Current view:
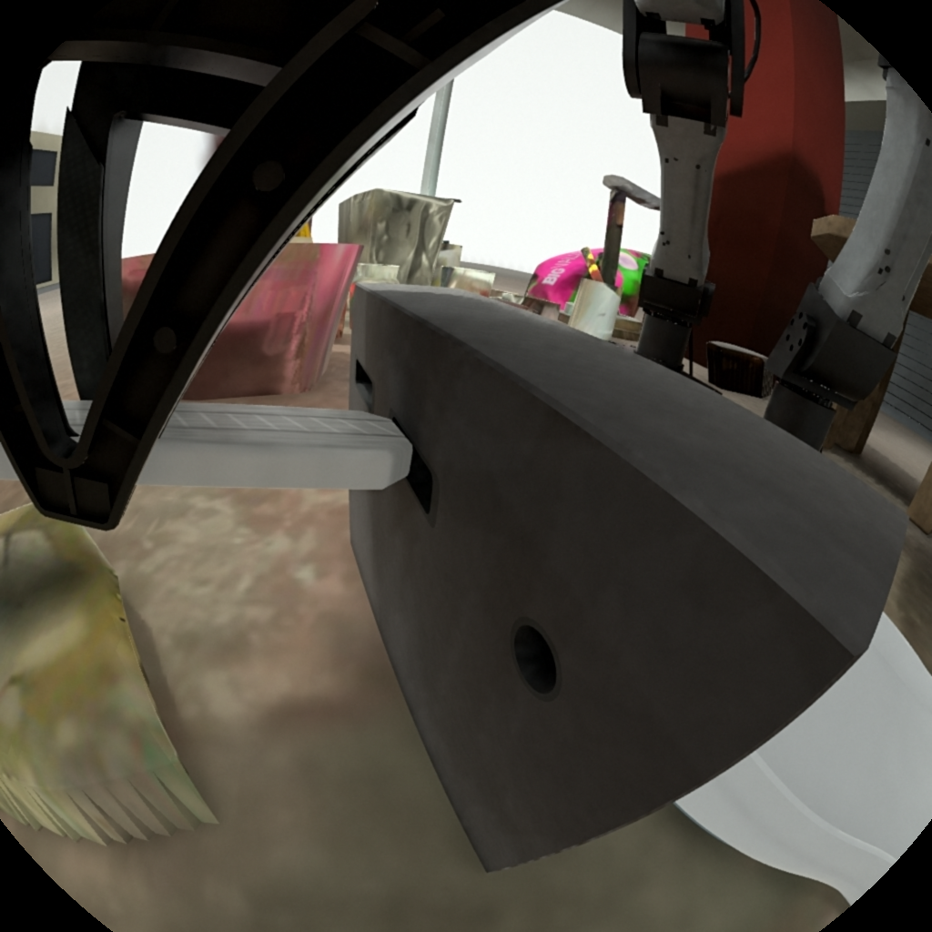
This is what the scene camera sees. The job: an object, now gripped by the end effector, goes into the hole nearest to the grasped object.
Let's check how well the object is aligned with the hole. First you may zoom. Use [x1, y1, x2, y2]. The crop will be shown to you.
[100, 260, 530, 690]
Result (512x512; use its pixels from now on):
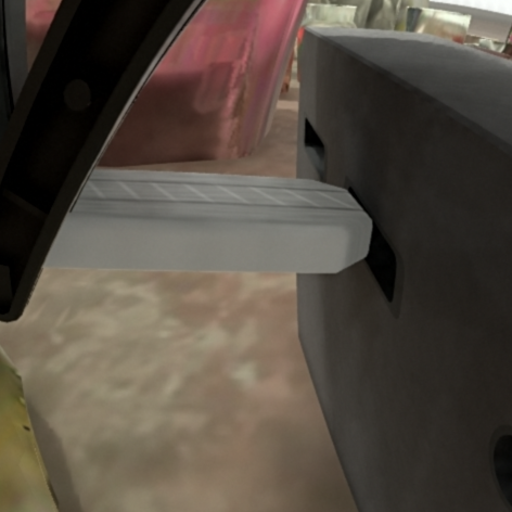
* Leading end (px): (358, 222)
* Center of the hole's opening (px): (367, 238)
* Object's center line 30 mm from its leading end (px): (140, 214)
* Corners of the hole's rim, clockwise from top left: (348, 182), (397, 257), (392, 308), (345, 225)
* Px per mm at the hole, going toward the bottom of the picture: 7.3
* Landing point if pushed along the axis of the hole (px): (362, 222)

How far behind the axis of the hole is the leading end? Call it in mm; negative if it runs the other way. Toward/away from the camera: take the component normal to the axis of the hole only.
2.0

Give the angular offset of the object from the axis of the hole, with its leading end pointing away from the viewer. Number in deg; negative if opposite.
2

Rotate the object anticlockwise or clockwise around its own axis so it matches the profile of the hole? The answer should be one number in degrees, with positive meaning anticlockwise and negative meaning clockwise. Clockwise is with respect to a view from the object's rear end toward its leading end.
-6
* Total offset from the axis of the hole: 3.1 mm
